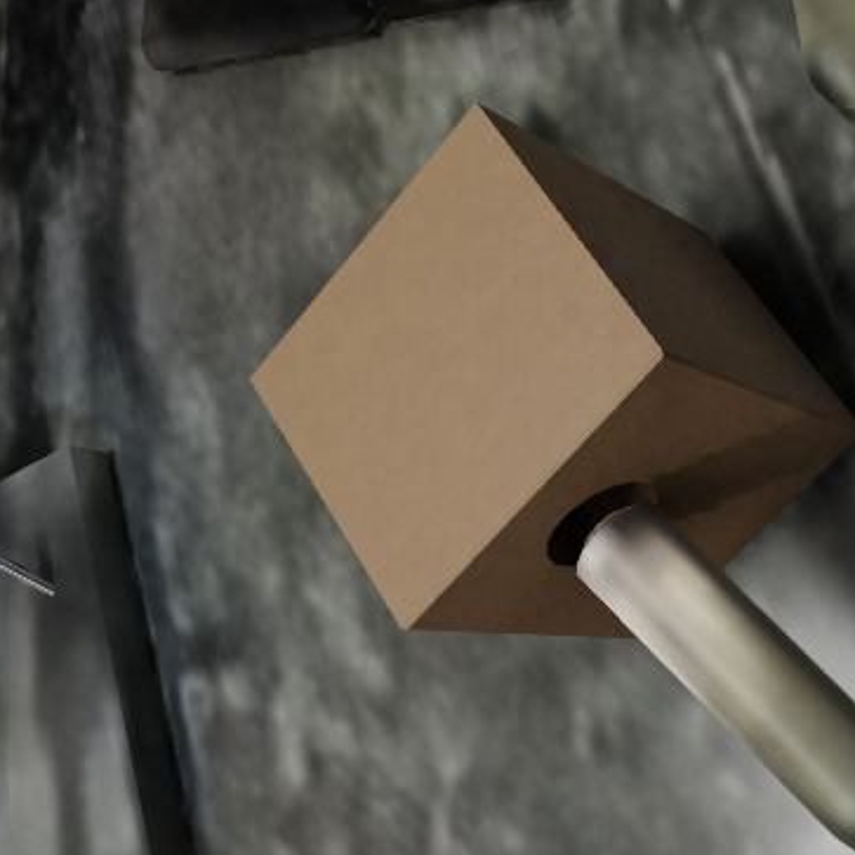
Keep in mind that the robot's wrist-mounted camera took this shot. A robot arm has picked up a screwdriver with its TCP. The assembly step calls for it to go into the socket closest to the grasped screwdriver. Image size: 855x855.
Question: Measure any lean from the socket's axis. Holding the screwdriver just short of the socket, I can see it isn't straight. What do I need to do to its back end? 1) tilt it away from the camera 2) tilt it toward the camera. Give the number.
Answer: 2
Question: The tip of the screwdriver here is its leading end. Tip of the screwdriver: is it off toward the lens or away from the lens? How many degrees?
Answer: Toward the lens, 4.1°
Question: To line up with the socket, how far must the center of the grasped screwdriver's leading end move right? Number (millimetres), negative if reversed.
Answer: 0.0
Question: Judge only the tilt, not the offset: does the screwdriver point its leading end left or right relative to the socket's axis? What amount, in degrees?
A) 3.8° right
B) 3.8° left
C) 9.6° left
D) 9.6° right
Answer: C
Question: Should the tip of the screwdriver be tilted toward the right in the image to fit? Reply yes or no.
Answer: yes
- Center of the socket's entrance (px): [602, 524]
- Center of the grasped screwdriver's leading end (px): [607, 531]
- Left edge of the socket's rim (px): [549, 560]
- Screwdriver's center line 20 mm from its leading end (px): [709, 633]
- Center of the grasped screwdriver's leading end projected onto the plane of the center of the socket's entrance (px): [603, 524]
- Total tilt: 10.5°
